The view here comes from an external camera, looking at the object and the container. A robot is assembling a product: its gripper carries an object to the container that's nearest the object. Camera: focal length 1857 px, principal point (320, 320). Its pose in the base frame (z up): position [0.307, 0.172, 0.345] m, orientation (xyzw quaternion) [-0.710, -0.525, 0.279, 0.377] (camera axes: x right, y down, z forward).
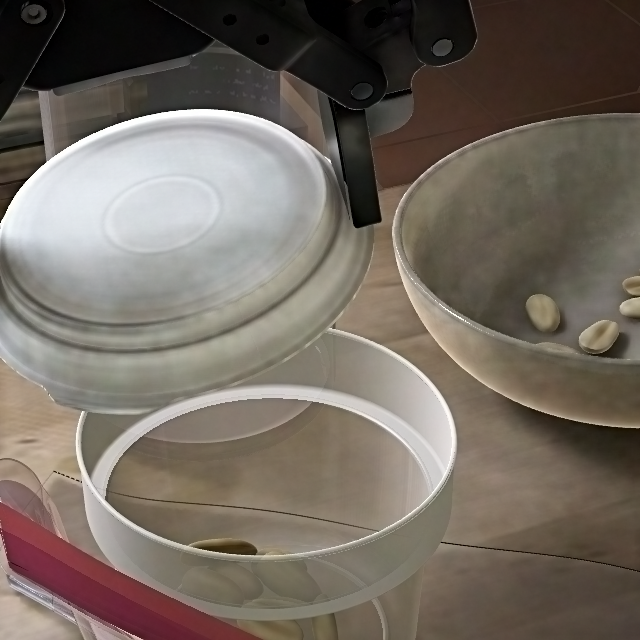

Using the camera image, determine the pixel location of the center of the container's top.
(265, 429)
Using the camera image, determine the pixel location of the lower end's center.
(173, 263)
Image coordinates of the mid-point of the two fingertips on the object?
(180, 280)
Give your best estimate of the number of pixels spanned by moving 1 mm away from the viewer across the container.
2.5
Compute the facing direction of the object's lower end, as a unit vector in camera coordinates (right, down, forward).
[0.16, 0.72, 0.68]
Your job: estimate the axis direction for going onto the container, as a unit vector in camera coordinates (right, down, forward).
[0.00, 0.83, 0.56]
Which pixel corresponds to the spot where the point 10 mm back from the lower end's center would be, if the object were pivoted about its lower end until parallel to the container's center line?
(171, 228)
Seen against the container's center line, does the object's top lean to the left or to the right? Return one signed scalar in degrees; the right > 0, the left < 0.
-10
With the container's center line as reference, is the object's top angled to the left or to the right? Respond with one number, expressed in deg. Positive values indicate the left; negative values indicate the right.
10
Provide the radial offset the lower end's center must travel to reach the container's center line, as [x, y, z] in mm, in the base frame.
[23.6, 15.8, 0.0]
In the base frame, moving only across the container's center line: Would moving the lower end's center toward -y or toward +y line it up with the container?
+y
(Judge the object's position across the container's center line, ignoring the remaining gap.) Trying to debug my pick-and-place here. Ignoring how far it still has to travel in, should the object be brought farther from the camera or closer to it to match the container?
Closer
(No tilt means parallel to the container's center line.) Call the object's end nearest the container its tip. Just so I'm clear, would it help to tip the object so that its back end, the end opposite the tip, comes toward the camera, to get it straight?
No
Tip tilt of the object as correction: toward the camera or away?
As correction, the tip should be tilted 9° toward the camera.
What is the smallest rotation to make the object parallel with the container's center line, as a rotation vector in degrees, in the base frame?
[-11, -6, 0]
